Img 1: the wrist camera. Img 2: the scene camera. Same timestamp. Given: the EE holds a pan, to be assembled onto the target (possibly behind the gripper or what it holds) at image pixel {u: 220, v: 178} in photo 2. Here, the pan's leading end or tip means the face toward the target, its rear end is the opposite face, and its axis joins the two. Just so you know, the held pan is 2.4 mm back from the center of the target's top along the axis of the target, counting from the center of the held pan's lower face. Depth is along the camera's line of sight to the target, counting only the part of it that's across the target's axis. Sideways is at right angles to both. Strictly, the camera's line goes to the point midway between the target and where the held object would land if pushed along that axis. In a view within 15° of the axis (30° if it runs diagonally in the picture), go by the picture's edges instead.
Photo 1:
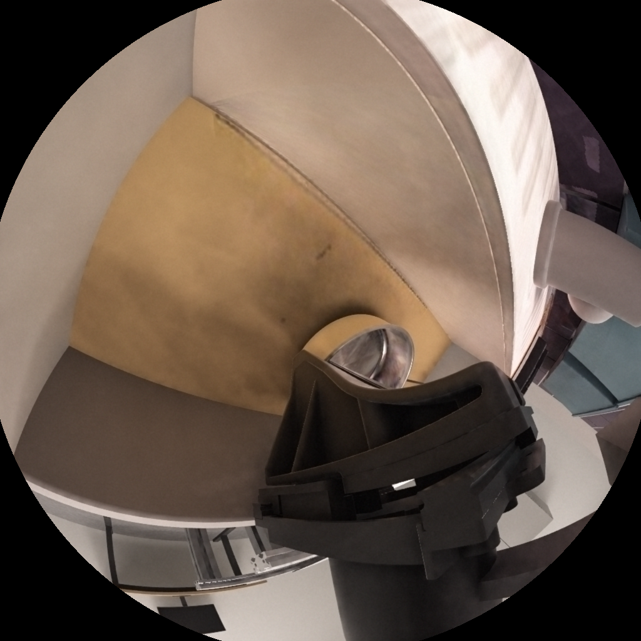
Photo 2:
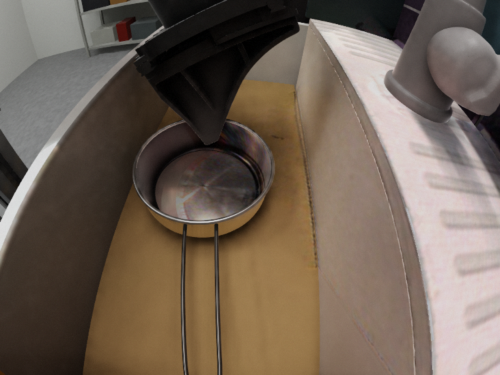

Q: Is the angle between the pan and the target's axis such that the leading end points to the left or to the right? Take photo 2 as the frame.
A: Left

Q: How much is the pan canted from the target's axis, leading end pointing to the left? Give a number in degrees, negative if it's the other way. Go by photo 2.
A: +2

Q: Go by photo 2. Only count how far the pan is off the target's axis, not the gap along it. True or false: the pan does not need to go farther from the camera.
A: False

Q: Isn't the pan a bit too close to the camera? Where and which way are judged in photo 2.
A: Yes
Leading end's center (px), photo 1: (342, 365)
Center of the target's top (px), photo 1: (339, 348)
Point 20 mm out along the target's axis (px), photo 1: (354, 363)
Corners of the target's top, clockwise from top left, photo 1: (188, 94), (452, 340), (385, 427), (68, 347)
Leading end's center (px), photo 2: (204, 186)
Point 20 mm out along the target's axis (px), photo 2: (219, 162)
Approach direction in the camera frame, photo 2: [-0.07, 0.60, 0.80]
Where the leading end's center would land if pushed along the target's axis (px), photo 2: (205, 188)
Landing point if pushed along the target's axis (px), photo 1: (340, 363)
